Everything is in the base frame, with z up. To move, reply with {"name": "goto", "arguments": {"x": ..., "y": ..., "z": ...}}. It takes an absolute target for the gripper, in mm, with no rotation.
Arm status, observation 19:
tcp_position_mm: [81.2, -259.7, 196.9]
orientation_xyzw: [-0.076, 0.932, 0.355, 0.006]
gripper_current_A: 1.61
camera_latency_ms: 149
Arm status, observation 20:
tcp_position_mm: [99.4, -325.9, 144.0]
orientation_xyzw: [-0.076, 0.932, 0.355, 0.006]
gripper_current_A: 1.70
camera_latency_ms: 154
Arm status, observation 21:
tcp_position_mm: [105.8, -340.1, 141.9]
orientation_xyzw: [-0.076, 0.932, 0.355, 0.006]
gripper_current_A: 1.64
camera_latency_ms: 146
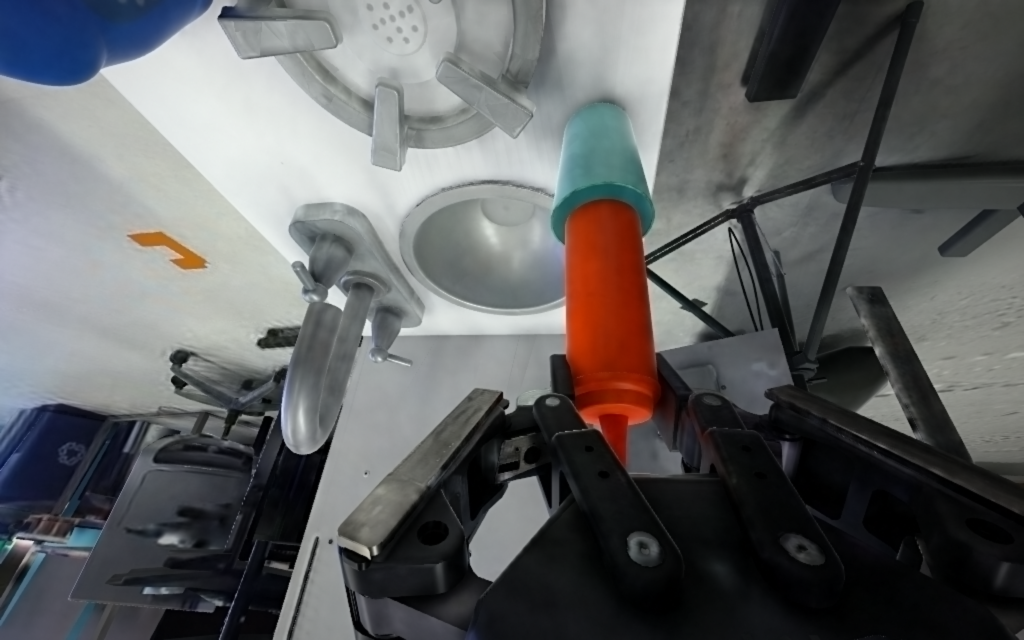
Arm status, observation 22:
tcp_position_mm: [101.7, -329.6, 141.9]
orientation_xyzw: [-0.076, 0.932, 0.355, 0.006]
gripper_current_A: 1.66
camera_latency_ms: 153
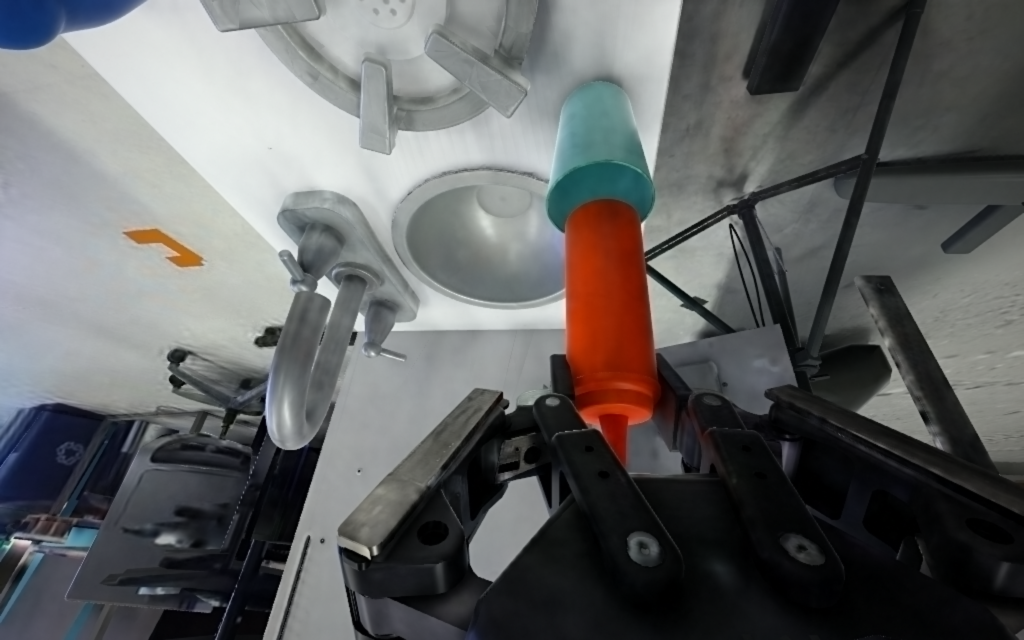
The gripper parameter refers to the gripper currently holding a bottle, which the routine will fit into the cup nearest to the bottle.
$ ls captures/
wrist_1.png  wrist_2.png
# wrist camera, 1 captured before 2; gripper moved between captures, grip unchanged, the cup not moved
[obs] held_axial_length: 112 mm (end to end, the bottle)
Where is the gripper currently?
[101.7, -329.6, 141.9]

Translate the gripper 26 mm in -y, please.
{"name": "goto", "arguments": {"x": 101.7, "y": -355.6, "z": 141.9}}

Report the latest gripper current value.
1.66 A

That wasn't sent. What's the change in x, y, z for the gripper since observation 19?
[20.5, -69.9, -55.0]
